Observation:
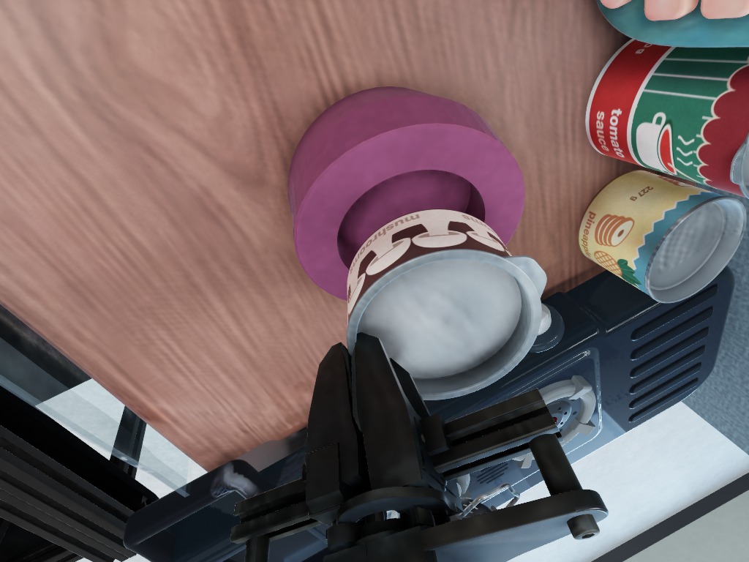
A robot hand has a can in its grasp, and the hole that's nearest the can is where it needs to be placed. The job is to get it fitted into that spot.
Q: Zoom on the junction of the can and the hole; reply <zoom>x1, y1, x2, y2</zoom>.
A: <zoom>250, 60, 560, 370</zoom>
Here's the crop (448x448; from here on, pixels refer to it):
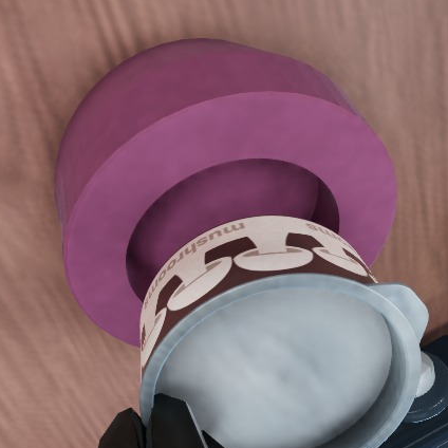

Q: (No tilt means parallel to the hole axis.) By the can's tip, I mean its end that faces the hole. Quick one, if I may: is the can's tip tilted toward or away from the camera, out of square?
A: Away

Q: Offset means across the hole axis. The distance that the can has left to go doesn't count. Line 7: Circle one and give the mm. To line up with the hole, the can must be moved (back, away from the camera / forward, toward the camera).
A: Forward, toward the camera, 1.4 mm

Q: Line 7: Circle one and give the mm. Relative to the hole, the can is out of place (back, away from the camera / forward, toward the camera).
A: Back, away from the camera, 1.4 mm

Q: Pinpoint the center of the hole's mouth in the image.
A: [233, 253]

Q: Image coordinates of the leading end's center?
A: [256, 321]

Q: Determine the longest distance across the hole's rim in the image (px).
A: 222

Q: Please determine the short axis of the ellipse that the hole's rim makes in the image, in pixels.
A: 155

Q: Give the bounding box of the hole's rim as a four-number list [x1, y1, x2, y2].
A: [125, 158, 339, 324]

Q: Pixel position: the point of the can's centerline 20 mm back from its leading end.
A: [271, 366]

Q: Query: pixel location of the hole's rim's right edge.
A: [339, 213]

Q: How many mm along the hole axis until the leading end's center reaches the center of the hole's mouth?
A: 27.0 mm

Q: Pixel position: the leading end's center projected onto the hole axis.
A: [257, 318]
